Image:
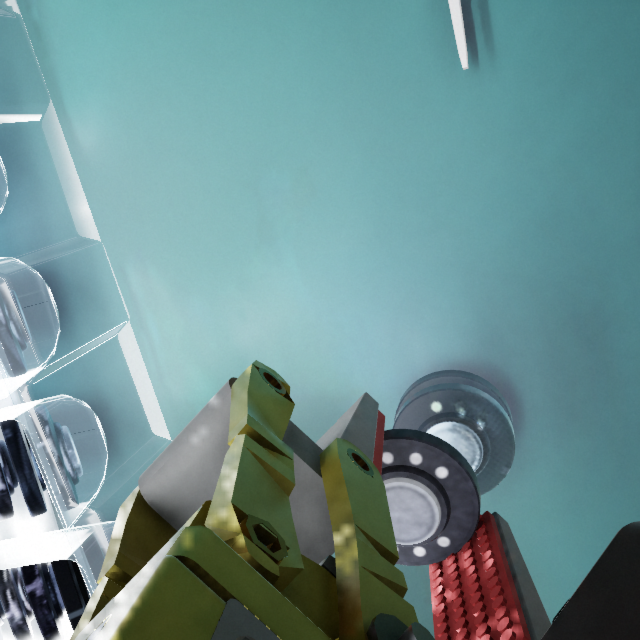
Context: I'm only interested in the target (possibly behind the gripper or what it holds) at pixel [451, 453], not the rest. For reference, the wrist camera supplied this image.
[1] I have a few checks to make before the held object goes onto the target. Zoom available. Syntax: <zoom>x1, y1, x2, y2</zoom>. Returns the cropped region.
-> <zoom>310, 390, 560, 640</zoom>
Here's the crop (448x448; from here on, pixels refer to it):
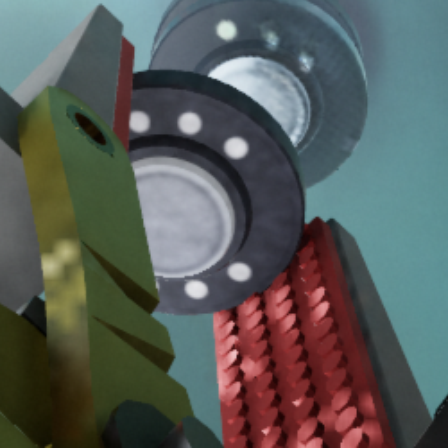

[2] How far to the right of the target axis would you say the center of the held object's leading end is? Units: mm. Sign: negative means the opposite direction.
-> -10

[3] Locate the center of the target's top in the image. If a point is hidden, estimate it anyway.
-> (252, 113)

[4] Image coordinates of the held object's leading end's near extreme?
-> (191, 70)

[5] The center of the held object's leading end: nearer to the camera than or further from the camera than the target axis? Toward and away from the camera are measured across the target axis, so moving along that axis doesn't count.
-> nearer

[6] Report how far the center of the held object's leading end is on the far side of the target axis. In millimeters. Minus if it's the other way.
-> -2

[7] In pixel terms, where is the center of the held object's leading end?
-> (174, 184)

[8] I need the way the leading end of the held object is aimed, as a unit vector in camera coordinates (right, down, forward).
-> [0.23, -0.31, 0.92]

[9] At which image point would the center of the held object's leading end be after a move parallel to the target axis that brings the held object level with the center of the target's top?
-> (194, 90)

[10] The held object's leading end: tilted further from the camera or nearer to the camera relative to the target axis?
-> nearer

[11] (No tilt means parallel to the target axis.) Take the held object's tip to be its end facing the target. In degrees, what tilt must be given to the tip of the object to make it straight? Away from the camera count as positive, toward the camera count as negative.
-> +2°

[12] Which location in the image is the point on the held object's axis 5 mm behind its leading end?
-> (170, 203)

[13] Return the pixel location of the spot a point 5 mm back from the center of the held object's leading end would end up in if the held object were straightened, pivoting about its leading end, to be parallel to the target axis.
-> (170, 202)

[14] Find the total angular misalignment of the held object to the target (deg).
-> 2 degrees
